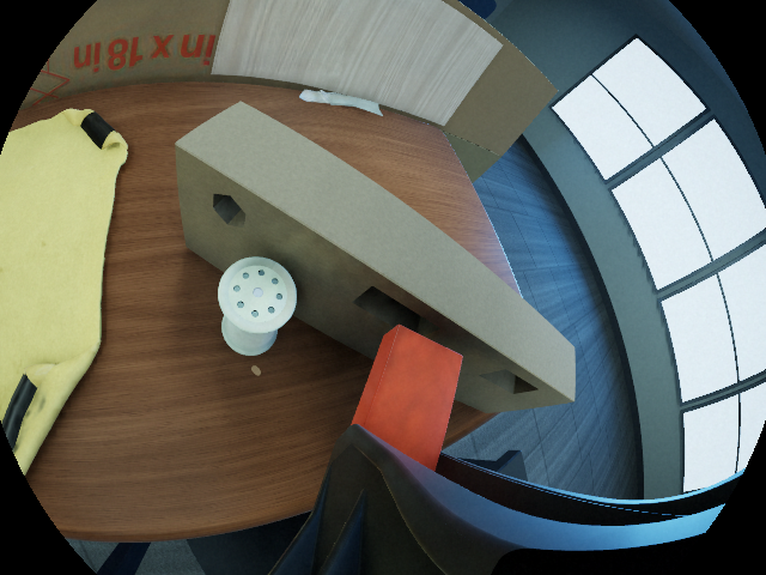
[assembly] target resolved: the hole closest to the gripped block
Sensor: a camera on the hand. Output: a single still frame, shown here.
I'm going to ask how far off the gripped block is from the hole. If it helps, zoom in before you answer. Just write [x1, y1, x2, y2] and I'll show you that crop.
[290, 240, 520, 470]
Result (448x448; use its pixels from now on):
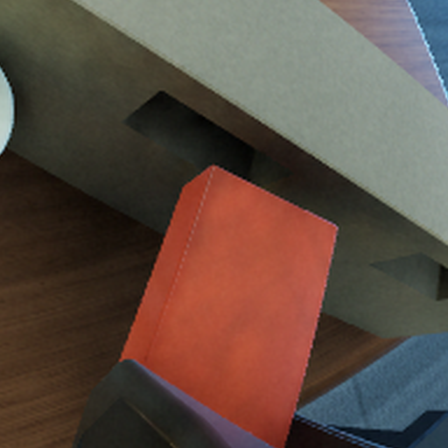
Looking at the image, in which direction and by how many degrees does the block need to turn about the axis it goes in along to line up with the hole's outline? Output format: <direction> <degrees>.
clockwise 8
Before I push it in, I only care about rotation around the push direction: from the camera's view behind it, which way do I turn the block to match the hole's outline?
Clockwise
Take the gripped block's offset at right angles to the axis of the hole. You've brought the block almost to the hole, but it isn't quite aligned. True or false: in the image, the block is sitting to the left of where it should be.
False
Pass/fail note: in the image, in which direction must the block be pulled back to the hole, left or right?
Left
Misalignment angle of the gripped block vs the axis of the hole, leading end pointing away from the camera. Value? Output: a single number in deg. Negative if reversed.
0
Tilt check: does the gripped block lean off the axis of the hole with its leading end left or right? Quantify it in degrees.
0°
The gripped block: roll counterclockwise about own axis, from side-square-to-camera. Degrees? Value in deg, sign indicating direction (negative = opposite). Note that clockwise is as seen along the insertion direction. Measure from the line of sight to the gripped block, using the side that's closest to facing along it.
-25
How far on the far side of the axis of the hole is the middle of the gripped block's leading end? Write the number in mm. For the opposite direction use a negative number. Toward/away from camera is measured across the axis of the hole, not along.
-1
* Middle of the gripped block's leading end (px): [260, 206]
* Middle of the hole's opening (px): [207, 147]
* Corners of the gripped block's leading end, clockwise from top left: [182, 185], [212, 162], [339, 225], [300, 241]
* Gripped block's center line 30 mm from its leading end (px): [216, 356]
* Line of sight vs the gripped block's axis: 65°
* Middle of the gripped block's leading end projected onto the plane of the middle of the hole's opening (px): [271, 163]
